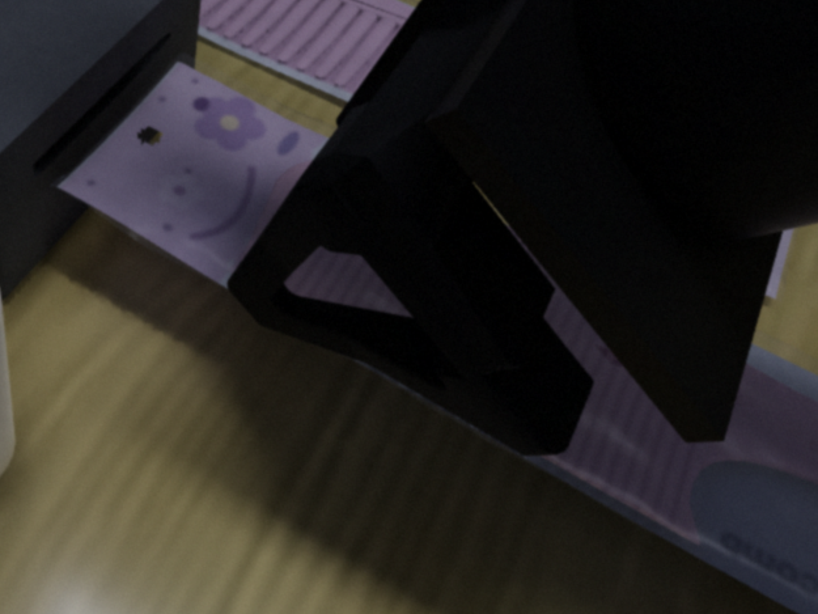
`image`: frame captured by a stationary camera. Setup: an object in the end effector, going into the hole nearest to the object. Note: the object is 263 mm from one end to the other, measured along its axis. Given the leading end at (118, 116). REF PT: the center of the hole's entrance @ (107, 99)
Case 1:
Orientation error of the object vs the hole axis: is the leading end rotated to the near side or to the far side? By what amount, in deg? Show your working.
If it were straight, the object would be seen about 67° from end-on
It's seen about 68° from end-on
Its back end leans 68 - 67 = 1° to the far side, so its leading end points to the near side
So: 1 deg to the near side

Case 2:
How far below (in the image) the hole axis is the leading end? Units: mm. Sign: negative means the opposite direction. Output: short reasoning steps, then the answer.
Leading end at (118, 116), hole at (107, 99)
Gap along the axis ≈ 3.7 mm
Pushed straight in, it lands at (107, 111)
Its miss has a component of 11.0 px toward the bottom of the picture
Scale that way ≈ 3.63 px/mm
Offset = 11.0 / 3.63 = 3.0 mm
So: 3.0

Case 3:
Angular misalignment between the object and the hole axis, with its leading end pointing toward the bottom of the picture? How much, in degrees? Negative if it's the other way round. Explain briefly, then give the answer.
Leading end at (118, 116)
50 mm back along its center line: (278, 197)
If it were straight, that would be at (278, 195)
The difference has a component of 1.6 px toward the bottom of the picture
At about 3.86 px/mm, that's 1.6 / 3.86 = 0.4 mm
Its back end leans asin(0.4 / 50) = 0° that way
So: 0

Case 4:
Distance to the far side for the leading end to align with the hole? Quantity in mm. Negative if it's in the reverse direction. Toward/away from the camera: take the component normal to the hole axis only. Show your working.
Leading end at (118, 116), hole at (107, 99)
Gap along the axis ≈ 3.7 mm
Pushed straight in, it lands at (107, 111)
Its miss has a component of 5.5 px to the far side
Scale that way ≈ 1.48 px/mm
Offset = 5.5 / 1.48 = 3.7 mm
So: -3.7
